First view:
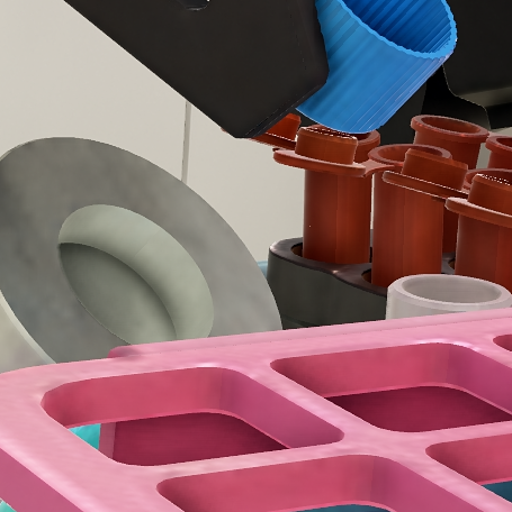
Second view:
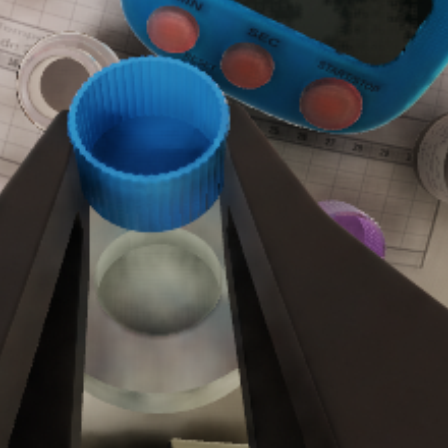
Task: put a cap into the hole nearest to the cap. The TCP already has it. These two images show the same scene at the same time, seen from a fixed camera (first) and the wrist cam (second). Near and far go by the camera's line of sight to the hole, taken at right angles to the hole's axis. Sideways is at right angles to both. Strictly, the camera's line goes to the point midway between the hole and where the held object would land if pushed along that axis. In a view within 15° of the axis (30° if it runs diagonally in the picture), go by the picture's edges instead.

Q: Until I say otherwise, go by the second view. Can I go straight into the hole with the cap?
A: Not yet. Shift the cap 1.7 mm away from the viewer. Then push it straight in.
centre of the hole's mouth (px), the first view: (136, 278)
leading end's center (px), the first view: (313, 69)
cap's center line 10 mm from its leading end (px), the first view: (364, 14)
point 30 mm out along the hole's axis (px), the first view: (269, 135)
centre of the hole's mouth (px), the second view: (158, 278)
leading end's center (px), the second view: (152, 172)
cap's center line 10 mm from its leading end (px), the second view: (149, 133)
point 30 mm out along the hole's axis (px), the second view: (154, 199)
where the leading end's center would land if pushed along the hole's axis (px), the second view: (157, 286)
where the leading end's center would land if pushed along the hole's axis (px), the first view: (131, 267)
